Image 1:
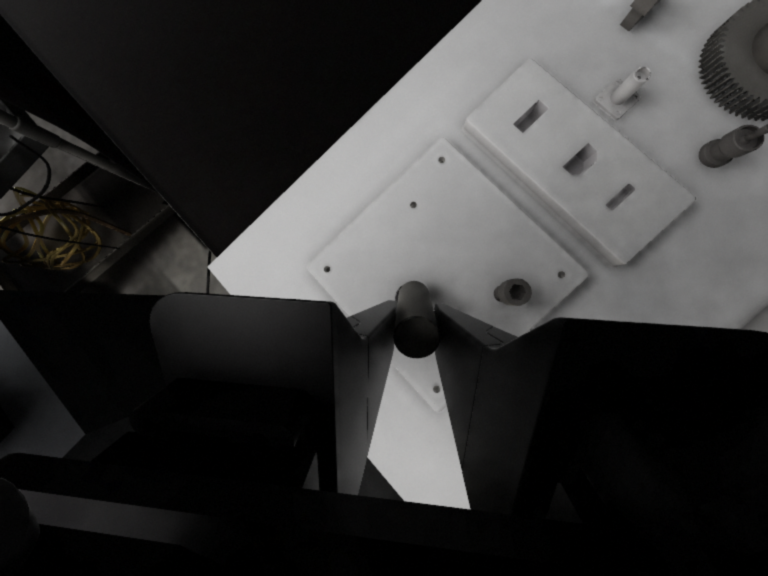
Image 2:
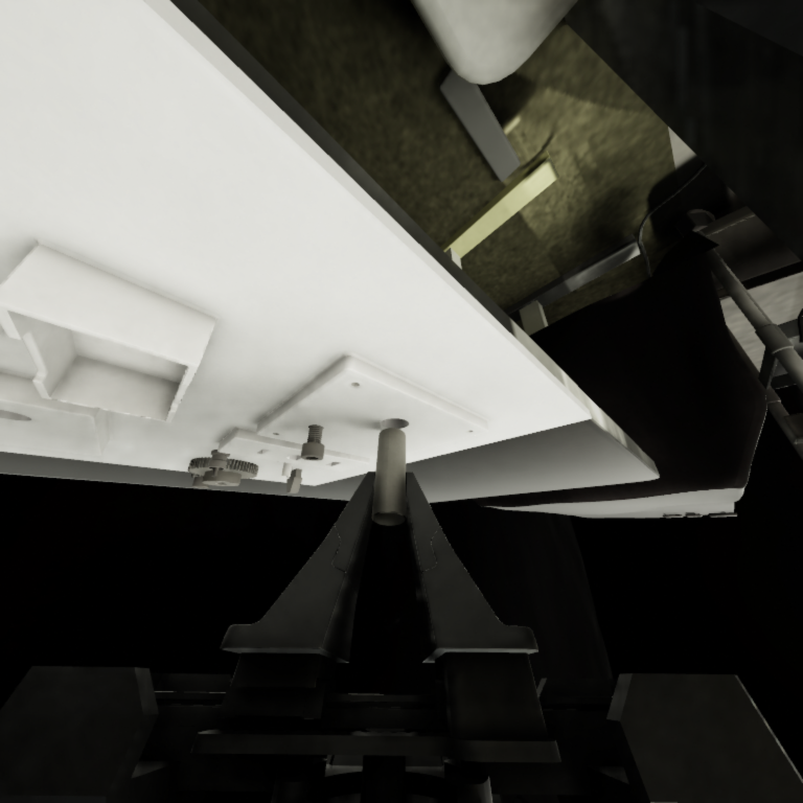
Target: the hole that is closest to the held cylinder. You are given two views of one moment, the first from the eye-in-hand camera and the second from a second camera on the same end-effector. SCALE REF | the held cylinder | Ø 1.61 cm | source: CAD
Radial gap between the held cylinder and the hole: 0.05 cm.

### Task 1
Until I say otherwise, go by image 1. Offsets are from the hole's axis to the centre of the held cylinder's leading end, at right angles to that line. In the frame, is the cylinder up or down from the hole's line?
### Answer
It's up from the line in the frame.
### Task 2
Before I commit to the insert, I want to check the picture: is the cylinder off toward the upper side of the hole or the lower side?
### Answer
It's off toward the upper side in the picture.
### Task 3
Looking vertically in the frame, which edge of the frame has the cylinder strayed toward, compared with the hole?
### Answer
The top edge
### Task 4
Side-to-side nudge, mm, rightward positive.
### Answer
-1.4 mm
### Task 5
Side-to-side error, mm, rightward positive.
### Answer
1.4 mm
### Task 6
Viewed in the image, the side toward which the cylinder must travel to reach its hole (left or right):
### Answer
Left
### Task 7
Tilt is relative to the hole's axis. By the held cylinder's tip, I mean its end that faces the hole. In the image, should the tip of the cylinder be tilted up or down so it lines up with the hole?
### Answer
down
